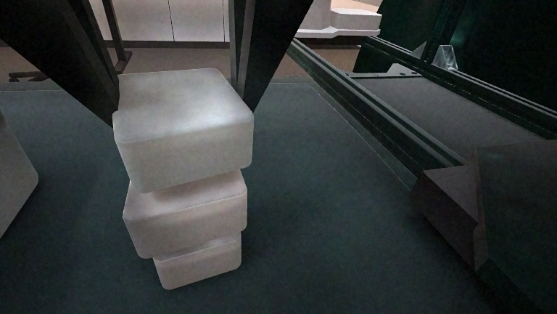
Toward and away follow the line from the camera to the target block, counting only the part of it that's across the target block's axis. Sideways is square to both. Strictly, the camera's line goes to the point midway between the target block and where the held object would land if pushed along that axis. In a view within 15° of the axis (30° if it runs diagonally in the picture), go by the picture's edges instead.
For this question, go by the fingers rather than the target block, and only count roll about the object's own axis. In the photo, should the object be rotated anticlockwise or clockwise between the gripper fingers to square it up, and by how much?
It should be rotated 6° clockwise between the fingers.
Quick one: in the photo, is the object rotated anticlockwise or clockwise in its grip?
It's rotated anticlockwise in its grip.
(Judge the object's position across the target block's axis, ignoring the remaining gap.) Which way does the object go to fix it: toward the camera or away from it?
Toward the camera, 5 mm.
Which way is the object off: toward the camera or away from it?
Away from the camera, 5 mm.
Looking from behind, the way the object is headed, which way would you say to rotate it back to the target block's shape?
Clockwise.
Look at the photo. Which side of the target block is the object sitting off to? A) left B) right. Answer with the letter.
B
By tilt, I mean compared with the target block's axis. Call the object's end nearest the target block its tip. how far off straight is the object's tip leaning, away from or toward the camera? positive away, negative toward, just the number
+6°
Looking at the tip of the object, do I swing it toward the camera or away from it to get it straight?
Toward
